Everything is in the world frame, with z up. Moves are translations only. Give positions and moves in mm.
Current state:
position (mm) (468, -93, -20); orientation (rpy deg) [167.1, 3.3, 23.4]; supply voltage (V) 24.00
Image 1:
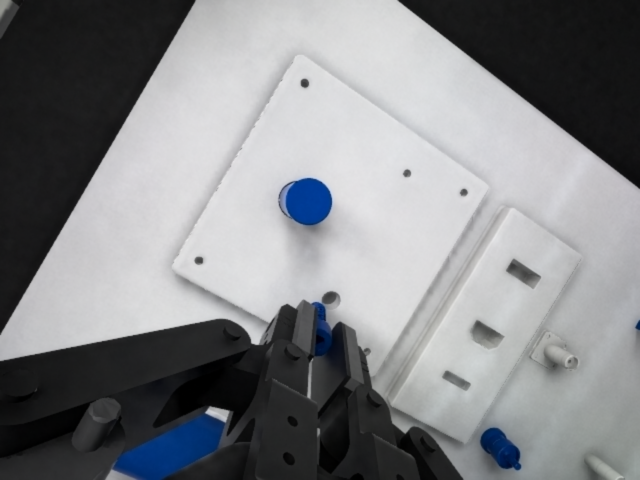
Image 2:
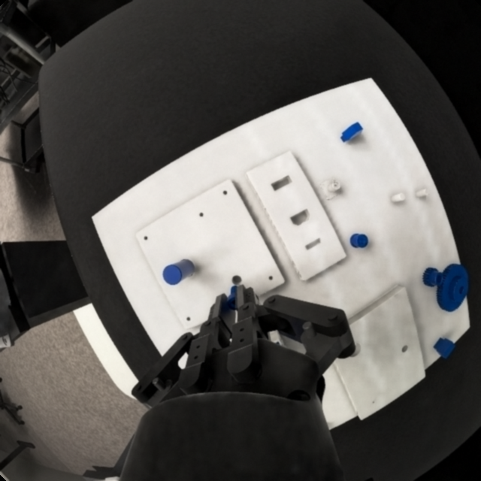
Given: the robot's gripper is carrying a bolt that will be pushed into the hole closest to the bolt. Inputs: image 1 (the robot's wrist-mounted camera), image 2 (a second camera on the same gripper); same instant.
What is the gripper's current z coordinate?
-20
